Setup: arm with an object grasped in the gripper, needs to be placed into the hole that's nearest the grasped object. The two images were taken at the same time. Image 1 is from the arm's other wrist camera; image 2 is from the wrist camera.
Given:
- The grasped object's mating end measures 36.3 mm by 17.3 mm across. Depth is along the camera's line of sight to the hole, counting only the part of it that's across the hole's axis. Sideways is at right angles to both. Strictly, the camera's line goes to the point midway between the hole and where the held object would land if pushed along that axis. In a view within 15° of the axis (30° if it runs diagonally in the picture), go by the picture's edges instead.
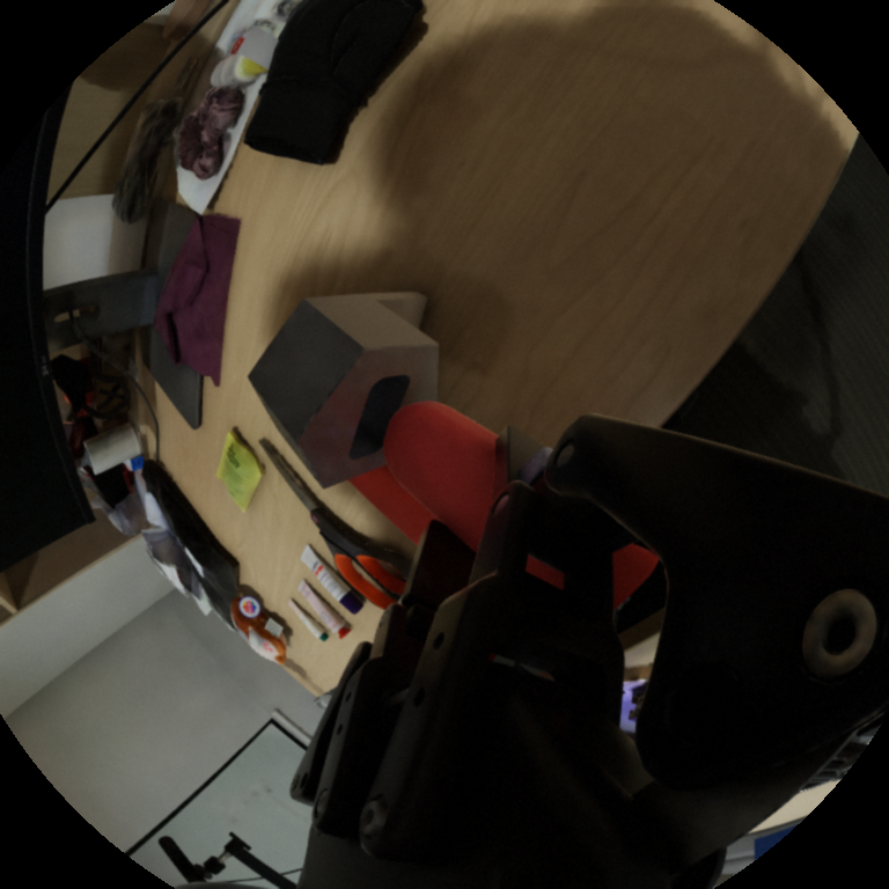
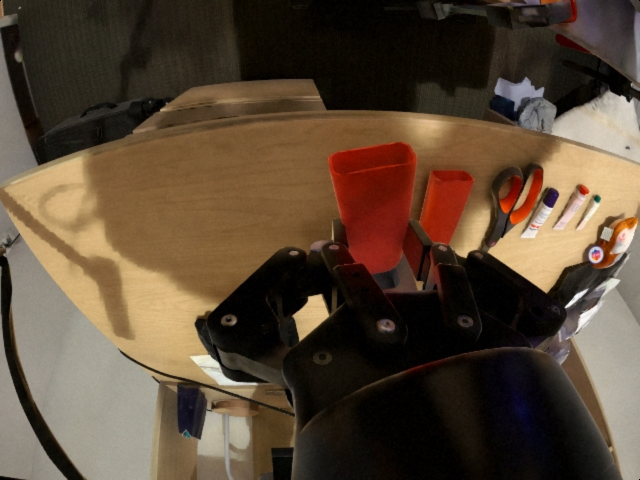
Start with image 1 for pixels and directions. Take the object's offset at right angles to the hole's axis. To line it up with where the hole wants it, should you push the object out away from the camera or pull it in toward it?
Pull in
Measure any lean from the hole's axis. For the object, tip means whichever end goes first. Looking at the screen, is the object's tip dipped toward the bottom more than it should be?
Yes
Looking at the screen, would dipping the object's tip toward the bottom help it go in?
No
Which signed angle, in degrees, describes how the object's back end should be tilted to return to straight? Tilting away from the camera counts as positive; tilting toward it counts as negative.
+2.8°
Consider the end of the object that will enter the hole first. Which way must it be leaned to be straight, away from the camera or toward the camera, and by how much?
Toward the camera, 2.8°
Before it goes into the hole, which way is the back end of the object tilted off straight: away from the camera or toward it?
The back end is tilted 2.8° toward the camera.
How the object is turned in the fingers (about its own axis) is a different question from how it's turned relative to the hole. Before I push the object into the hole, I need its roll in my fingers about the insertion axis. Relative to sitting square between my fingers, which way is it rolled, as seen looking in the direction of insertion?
Counterclockwise
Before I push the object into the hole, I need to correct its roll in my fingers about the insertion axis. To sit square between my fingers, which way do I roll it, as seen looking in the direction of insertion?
Clockwise
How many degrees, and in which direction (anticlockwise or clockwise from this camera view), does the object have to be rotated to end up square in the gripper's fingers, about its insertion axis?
7.2°, clockwise
